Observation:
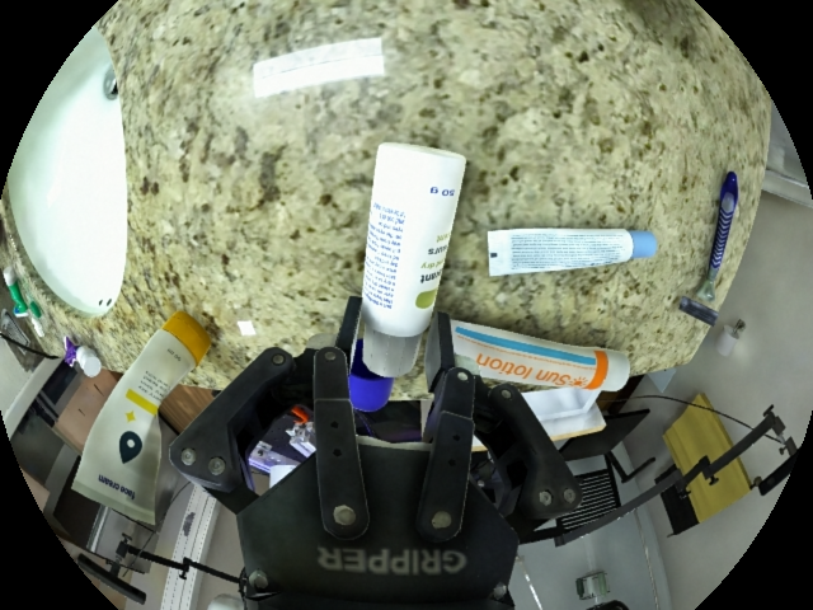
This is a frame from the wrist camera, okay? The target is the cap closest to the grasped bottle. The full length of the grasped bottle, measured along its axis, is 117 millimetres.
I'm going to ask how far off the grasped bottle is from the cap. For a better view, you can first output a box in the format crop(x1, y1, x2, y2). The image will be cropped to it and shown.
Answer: crop(170, 130, 490, 450)
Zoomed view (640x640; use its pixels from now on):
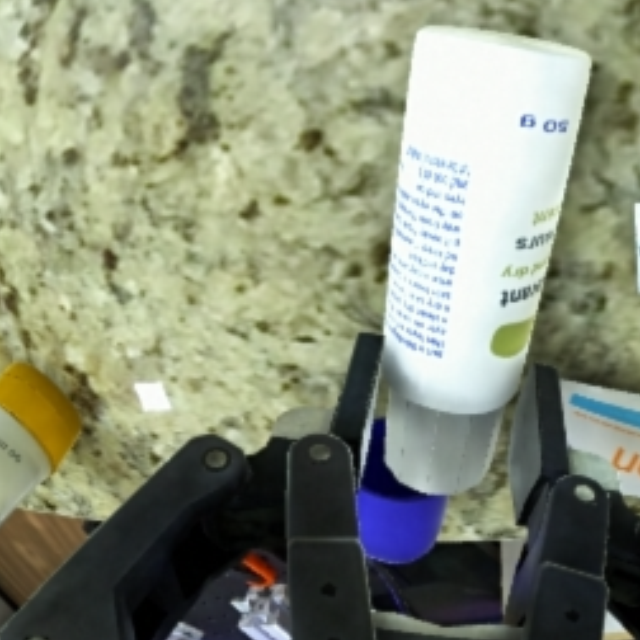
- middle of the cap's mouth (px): (398, 456)
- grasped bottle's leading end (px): (437, 454)
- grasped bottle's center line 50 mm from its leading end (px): (459, 315)
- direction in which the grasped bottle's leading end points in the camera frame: [-0.15, 0.80, 0.58]
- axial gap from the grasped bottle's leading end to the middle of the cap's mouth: 7.2 mm
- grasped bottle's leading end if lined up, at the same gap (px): (400, 440)
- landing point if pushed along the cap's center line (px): (434, 470)
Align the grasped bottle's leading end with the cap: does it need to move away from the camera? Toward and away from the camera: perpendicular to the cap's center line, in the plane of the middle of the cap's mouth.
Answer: yes
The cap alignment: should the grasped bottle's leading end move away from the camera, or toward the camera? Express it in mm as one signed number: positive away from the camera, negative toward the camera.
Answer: 3.7
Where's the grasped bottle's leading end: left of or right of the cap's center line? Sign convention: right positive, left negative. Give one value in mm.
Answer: 11.7
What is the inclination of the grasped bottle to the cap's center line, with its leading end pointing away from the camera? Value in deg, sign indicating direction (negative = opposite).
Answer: 1.4
